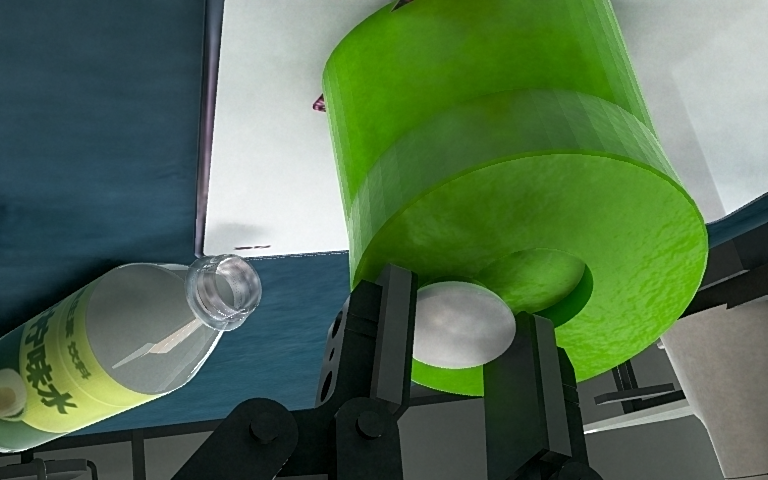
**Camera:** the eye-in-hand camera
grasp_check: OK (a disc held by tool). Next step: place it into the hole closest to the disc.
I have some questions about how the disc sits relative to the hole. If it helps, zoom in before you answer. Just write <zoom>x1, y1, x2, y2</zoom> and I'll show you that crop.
<zoom>200, 60, 620, 480</zoom>
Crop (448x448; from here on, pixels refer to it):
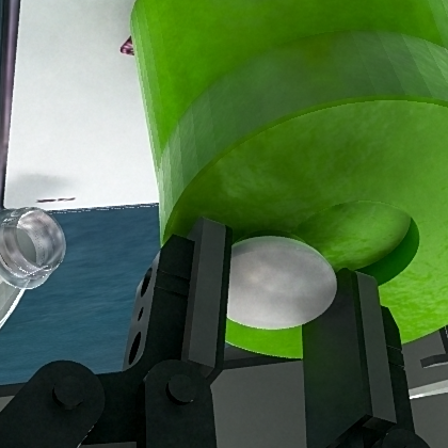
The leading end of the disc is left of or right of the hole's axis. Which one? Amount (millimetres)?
17.9 mm left
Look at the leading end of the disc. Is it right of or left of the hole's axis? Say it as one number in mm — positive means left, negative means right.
+17.9
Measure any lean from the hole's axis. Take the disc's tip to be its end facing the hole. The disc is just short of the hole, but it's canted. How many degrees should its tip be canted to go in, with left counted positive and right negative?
+8°
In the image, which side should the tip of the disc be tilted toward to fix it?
Left
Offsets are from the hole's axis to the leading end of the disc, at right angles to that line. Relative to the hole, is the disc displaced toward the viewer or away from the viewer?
Toward the viewer
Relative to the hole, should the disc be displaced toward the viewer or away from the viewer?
Away from the viewer
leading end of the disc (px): (270, 259)
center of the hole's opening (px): (350, 251)
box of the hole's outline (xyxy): [281, 200, 419, 295]
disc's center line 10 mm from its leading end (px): (270, 294)
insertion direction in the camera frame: [-0.07, -0.68, 0.73]
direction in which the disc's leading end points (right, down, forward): [0.07, -0.68, 0.73]
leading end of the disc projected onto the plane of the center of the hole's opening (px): (269, 253)
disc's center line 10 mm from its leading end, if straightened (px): (276, 293)
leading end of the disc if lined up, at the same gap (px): (351, 257)
